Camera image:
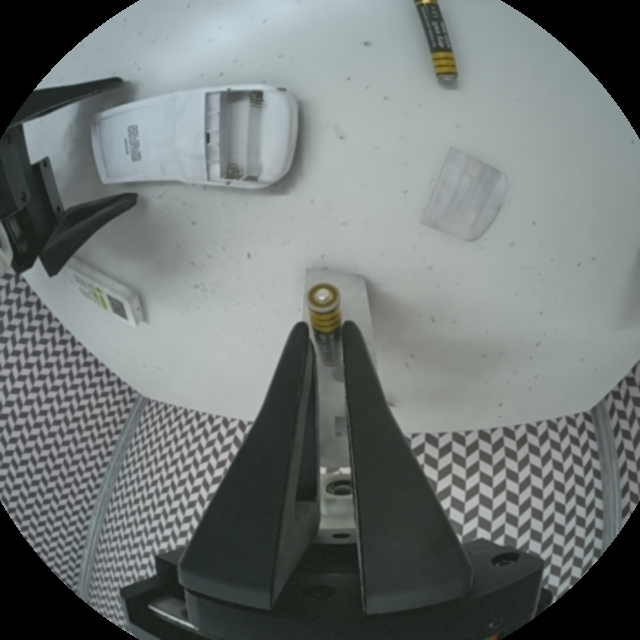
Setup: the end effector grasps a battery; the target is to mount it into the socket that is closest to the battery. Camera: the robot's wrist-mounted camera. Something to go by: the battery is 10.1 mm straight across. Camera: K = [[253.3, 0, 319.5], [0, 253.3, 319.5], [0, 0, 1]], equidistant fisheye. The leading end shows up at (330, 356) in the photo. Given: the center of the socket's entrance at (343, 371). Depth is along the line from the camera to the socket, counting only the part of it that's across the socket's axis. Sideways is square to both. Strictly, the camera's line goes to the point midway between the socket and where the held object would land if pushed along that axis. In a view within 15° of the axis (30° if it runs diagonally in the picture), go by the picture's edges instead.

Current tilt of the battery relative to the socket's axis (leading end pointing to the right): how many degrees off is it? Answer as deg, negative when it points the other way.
9

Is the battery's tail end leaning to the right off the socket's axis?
No

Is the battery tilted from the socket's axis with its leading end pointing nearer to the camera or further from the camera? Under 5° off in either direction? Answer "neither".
Further

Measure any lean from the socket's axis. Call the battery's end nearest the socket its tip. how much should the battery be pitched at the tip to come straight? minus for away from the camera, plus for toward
+12°

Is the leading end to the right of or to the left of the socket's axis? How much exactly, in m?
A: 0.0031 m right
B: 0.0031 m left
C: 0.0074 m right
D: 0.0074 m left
D

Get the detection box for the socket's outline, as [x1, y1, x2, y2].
[330, 359, 356, 383]

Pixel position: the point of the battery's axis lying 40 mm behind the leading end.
(323, 301)

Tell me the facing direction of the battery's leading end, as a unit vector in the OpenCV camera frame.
[0.09, 0.53, 0.84]

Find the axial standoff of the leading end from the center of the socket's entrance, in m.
0.0086 m

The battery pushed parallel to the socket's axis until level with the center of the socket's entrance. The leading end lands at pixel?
(327, 366)
